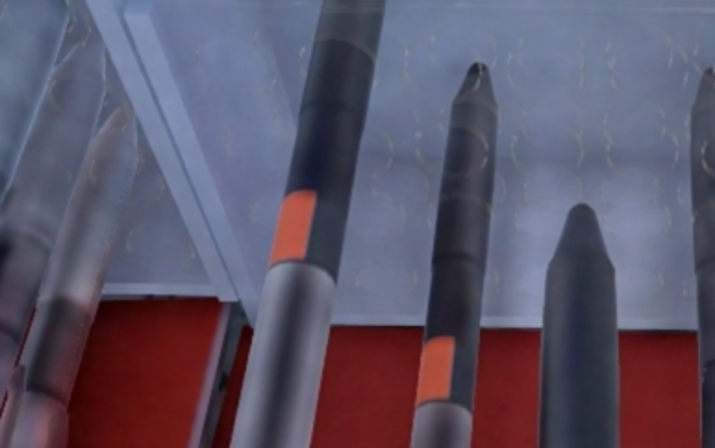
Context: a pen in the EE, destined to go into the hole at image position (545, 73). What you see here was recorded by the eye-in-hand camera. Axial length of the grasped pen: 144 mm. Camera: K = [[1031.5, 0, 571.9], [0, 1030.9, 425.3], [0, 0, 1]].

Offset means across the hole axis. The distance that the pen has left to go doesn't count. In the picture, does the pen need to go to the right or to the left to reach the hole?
It needs to go to the left.

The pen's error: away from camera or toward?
Away from the camera.
